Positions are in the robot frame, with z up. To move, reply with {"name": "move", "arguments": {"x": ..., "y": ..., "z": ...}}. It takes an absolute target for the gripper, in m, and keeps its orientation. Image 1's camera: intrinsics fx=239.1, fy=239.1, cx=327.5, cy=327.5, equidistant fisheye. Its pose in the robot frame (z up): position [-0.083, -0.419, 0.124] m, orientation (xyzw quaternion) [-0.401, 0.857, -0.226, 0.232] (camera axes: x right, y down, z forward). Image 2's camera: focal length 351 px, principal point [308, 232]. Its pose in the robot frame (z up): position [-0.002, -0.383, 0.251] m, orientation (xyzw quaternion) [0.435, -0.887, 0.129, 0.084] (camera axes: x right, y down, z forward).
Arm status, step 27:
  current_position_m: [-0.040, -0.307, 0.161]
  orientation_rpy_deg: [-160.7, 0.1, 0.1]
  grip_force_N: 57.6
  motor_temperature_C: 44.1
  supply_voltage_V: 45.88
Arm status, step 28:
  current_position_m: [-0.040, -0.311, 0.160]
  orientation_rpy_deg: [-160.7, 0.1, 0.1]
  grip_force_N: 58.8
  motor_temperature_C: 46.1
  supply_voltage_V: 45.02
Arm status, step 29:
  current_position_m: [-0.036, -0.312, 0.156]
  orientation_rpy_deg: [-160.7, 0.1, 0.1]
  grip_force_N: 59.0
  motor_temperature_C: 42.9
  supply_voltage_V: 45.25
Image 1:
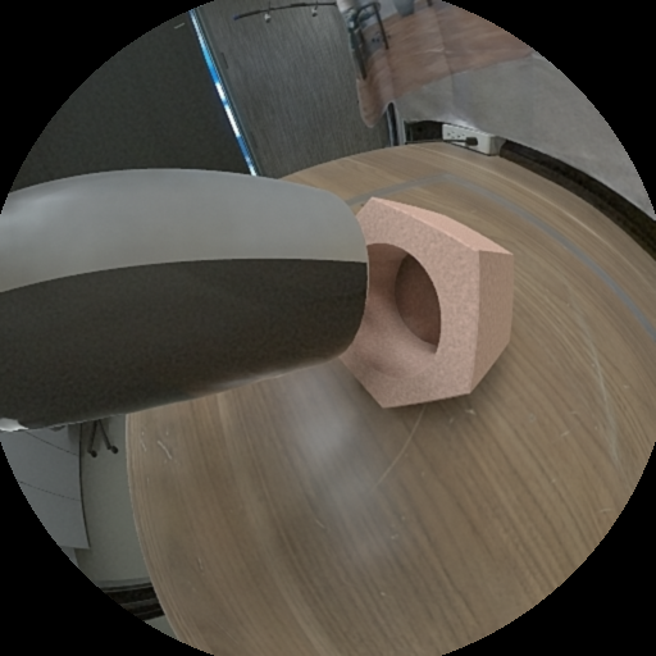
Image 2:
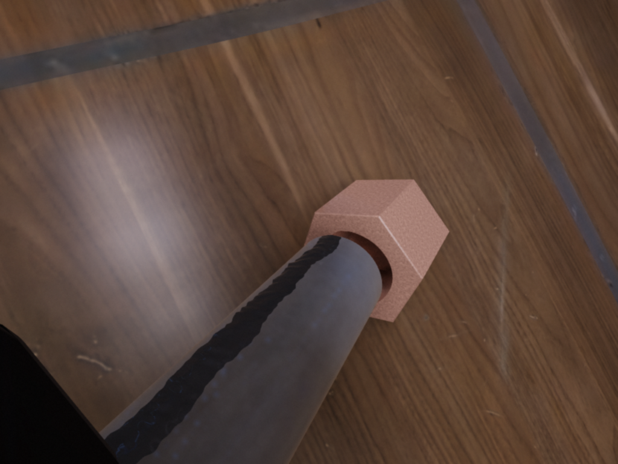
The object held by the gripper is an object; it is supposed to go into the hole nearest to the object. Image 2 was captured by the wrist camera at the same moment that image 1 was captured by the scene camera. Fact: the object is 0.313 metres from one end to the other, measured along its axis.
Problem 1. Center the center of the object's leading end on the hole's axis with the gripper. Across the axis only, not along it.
{"name": "move", "arguments": {"x": -0.043, "y": -0.306, "z": 0.144}}
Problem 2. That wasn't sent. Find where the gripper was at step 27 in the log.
[-0.040, -0.307, 0.161]
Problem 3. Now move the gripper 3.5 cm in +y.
{"name": "move", "arguments": {"x": -0.036, "y": -0.277, "z": 0.156}}
